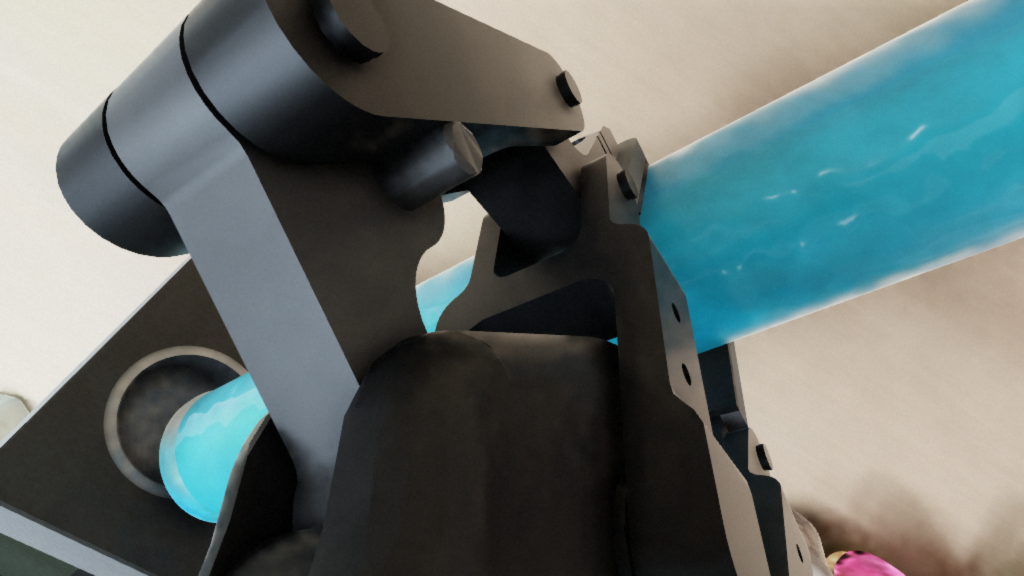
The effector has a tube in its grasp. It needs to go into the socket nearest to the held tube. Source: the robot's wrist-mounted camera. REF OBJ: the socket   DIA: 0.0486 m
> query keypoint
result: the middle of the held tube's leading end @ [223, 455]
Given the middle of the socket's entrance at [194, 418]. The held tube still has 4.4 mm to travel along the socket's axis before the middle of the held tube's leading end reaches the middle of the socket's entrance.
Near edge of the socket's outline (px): [122, 450]
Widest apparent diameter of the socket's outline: 143 px
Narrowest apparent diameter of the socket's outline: 133 px
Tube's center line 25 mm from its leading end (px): [269, 435]
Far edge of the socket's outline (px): [252, 393]
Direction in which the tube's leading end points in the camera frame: [-0.83, 0.40, 0.39]
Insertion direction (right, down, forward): [-0.78, 0.38, 0.50]
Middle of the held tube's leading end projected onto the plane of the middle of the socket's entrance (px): [217, 458]
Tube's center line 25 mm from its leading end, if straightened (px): [261, 439]

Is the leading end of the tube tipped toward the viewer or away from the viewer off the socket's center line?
Toward

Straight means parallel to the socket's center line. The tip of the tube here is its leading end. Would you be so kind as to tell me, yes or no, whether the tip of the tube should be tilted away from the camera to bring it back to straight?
Yes

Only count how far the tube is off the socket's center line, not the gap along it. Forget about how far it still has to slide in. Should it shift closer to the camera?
Yes

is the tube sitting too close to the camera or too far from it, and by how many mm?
too far from the camera, 1.1 mm
